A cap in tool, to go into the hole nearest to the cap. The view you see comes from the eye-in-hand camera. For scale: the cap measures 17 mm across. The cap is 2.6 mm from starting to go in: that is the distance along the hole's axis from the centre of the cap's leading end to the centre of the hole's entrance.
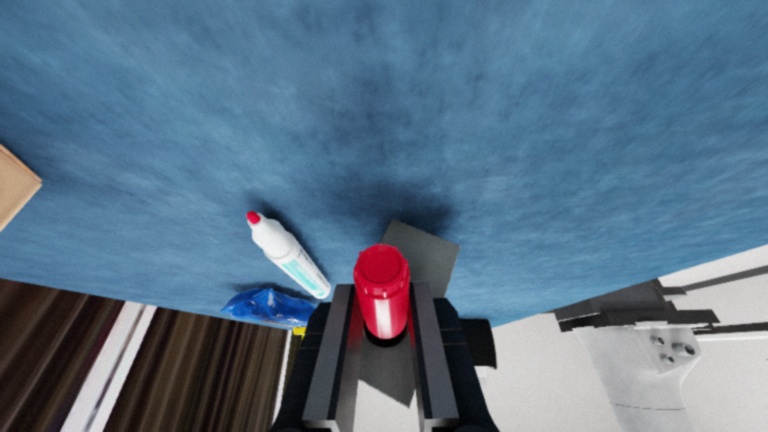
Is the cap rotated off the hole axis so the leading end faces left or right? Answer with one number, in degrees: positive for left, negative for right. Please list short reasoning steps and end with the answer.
Leading end at (385, 316)
30 mm back along its center line: (382, 285)
If it were straight, that would be at (387, 303)
The difference has a component of 4.7 px left
At about 3.27 px/mm, that's 4.7 / 3.27 = 1.4 mm
Its tail end leans asin(1.4 / 30) = 3° that way, so its leading end points right
=> -3

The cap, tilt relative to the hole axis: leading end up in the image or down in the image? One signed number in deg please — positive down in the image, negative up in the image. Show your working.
Leading end at (385, 316)
30 mm back along its center line: (382, 285)
If it were straight, that would be at (387, 303)
The difference has a component of 18.2 px up in the image
At about 3.37 px/mm, that's 18.2 / 3.37 = 5.4 mm
Its tail end leans asin(5.4 / 30) = 10° that way, so its leading end points down in the image
=> 10

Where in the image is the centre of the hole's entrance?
(385, 318)

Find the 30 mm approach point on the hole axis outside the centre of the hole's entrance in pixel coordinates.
(387, 305)

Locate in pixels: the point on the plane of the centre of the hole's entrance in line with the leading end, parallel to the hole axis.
(385, 317)
